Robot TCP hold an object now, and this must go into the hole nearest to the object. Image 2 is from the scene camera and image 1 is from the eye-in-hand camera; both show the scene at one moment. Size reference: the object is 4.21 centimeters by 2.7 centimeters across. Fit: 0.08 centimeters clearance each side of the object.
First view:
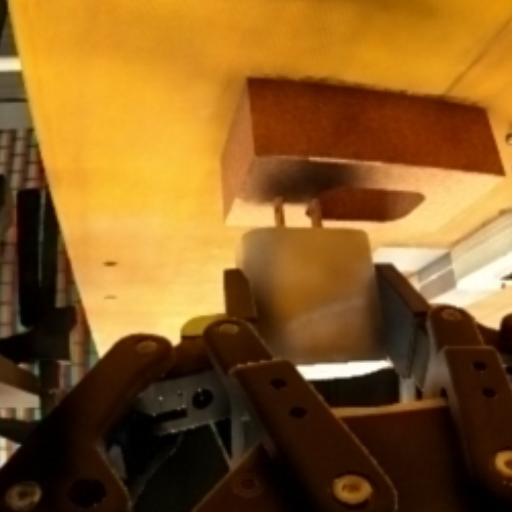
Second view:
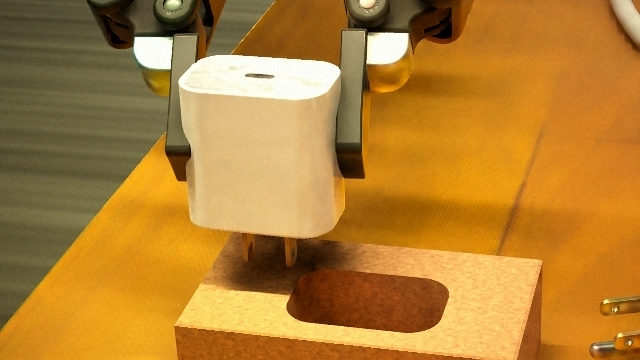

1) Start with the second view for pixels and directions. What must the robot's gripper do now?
Move the object 2.7 cm right and 1.8 cm to the near side. Then slide it straight in.
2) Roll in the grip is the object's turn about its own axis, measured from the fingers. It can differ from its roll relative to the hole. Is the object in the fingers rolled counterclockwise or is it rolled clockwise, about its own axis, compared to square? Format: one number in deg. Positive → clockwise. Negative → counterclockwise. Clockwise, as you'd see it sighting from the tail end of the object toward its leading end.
10
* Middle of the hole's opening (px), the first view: x=365, y=206
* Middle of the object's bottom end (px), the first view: x=295, y=199
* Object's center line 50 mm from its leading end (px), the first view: x=313, y=348
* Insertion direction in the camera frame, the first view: [-0.06, -0.96, 0.28]
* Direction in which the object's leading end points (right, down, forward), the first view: [-0.07, -0.95, 0.30]
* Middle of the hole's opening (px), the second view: x=367, y=299
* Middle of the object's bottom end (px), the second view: x=270, y=261
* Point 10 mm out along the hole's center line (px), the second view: x=366, y=269
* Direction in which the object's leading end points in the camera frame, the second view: [0.04, 0.90, 0.44]
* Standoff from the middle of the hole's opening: 0.3 cm
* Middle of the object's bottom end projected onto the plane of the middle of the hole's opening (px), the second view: x=271, y=271
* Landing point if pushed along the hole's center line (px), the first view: x=294, y=190
